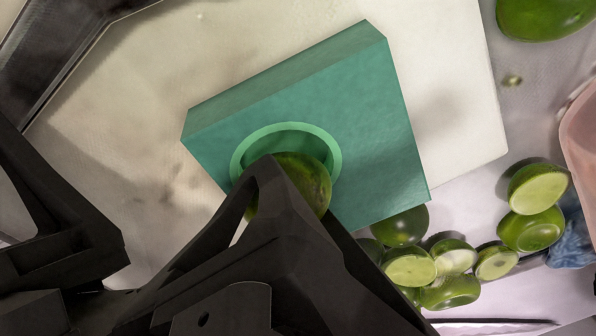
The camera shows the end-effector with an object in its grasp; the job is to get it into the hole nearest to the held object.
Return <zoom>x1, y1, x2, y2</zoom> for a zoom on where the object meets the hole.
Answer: <zoom>200, 80, 400, 280</zoom>
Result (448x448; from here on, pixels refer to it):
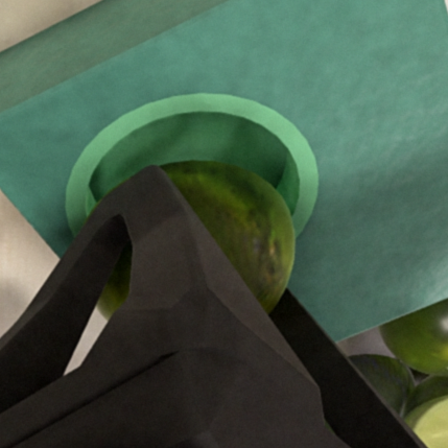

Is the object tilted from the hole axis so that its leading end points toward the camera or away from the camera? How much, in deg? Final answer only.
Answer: Away, 1 degree

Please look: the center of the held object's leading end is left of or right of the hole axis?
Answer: Left

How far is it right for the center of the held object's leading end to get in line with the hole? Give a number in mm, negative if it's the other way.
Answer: 3.0

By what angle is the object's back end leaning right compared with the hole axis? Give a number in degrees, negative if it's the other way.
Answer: 0

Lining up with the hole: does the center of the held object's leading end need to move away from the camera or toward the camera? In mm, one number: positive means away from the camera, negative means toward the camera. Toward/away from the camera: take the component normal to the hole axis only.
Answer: -5.9

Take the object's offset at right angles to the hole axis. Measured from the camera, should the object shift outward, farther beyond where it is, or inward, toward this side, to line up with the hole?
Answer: Inward

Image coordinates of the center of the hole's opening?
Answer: (194, 201)

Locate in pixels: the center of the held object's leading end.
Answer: (187, 245)

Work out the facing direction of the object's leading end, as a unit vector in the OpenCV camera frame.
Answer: [-0.13, -0.59, 0.79]

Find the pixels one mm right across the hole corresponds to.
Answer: 4.6

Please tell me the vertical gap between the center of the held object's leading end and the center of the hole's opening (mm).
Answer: 7.4 mm

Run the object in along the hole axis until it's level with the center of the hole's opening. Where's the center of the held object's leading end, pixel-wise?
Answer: (183, 224)
